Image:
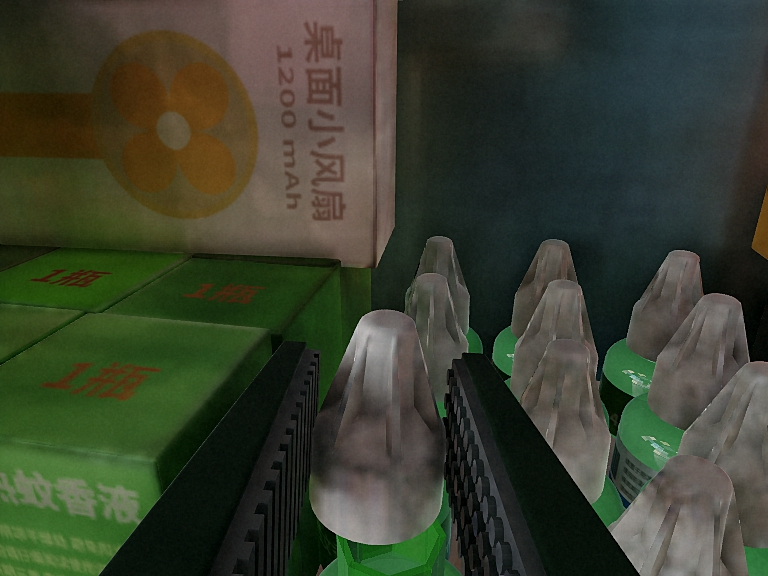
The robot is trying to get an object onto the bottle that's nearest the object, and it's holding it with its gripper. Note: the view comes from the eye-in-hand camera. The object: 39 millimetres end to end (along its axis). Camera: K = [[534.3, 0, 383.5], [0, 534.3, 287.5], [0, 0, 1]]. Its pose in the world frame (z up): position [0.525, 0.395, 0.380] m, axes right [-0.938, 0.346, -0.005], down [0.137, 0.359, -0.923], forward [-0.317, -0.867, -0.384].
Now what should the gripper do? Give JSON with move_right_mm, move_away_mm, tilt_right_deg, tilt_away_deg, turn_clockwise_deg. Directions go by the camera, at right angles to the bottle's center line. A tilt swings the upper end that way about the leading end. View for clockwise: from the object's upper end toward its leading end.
{"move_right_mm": 3.1, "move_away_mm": -6.4, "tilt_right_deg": -4, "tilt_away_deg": -1, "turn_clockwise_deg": 0}
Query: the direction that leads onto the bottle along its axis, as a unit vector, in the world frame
[0.00, 0.00, -1.00]
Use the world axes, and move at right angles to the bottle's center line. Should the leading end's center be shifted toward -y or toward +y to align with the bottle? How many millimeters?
+y, 7.1 mm
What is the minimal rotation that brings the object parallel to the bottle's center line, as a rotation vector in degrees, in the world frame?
[1, 4, 0]
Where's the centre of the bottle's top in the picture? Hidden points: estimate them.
(391, 534)
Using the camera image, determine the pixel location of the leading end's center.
(375, 492)
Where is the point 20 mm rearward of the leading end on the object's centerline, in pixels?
(381, 409)
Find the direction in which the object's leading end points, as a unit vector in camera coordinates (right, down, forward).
[-0.06, 0.93, 0.37]
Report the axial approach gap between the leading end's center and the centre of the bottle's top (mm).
4.6 mm
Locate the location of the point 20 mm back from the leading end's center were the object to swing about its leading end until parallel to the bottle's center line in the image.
(374, 410)
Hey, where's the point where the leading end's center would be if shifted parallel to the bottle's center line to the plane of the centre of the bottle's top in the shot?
(375, 509)
